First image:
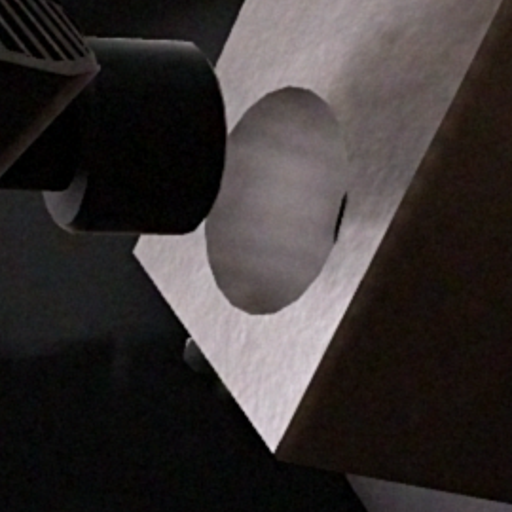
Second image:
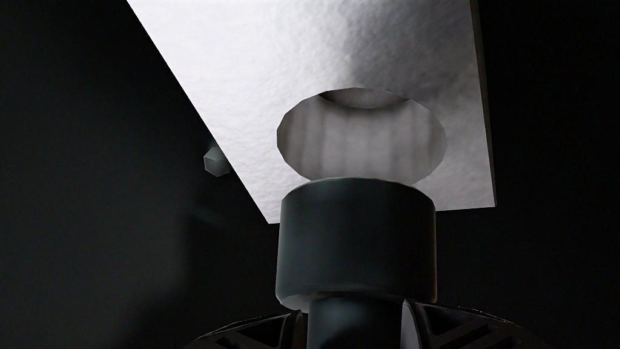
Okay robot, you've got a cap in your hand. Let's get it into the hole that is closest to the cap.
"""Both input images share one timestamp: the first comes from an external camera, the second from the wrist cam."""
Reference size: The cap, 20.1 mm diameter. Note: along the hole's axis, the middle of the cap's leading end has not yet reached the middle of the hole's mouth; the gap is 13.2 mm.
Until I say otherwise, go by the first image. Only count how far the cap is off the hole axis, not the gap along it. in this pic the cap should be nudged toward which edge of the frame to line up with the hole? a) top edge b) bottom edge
b
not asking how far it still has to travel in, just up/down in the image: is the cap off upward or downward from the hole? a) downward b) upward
b
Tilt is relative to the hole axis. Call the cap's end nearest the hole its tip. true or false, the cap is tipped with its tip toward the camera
true
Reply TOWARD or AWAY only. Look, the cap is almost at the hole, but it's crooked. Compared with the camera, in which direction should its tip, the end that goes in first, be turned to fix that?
AWAY
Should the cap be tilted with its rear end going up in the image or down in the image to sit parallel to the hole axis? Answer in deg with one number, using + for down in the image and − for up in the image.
-13
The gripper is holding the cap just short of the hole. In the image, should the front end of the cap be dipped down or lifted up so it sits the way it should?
down
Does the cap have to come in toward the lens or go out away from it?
out
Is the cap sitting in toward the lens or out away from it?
in
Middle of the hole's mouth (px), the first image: (270, 198)
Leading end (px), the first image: (189, 137)
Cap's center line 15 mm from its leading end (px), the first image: (53, 133)
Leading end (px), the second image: (357, 201)
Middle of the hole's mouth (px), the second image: (360, 145)
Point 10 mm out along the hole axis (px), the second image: (357, 201)
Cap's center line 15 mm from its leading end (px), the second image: (354, 314)
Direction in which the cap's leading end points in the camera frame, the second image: [0.05, -0.93, 0.36]
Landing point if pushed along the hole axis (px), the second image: (362, 124)
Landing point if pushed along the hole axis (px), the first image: (294, 165)
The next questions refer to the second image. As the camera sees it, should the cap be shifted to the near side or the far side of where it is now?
the far side
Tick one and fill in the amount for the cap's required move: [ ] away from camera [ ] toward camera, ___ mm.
Away from camera, 5.0 mm
